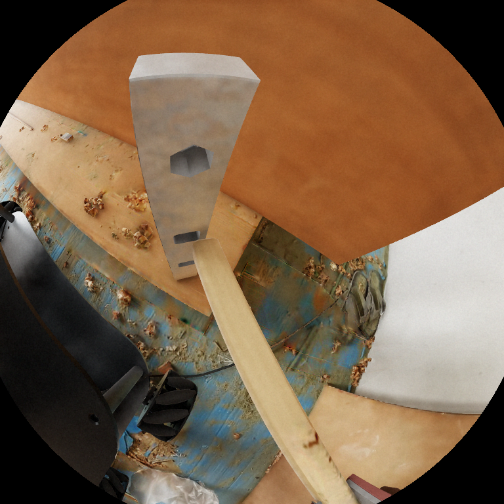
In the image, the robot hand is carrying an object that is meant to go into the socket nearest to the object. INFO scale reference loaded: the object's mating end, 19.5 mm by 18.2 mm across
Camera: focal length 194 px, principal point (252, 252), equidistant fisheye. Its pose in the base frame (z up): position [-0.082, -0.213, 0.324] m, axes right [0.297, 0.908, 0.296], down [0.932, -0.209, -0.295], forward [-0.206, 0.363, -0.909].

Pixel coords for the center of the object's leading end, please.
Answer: (204, 246)
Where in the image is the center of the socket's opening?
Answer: (186, 237)
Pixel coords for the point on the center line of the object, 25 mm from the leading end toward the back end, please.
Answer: (214, 272)
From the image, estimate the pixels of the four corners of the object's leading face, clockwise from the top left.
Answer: (192, 239), (216, 236), (215, 252), (192, 256)
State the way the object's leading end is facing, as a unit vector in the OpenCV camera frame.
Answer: [-0.42, -0.69, 0.58]
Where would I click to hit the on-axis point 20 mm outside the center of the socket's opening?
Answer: (192, 263)
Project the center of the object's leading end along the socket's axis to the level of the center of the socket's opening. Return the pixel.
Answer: (201, 235)
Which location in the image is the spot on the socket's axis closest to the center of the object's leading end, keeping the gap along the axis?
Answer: (189, 249)
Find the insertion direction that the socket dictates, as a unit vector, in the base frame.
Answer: [-1.00, 0.00, 0.00]
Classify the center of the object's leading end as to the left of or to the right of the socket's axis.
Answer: right
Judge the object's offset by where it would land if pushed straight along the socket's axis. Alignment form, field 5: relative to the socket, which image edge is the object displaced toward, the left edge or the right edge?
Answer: Right edge
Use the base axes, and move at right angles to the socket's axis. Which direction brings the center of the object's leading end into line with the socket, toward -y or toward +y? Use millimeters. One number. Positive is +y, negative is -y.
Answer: -11.5
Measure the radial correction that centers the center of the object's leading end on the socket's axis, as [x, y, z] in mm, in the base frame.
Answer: [0.0, -11.5, 0.6]
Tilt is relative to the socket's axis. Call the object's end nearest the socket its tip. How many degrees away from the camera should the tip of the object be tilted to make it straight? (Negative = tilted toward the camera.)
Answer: -27°
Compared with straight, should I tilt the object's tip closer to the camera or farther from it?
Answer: Closer to the camera.
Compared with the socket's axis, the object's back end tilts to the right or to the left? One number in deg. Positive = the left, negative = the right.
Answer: -4
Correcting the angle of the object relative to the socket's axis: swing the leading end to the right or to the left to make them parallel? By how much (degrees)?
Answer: right, 4°
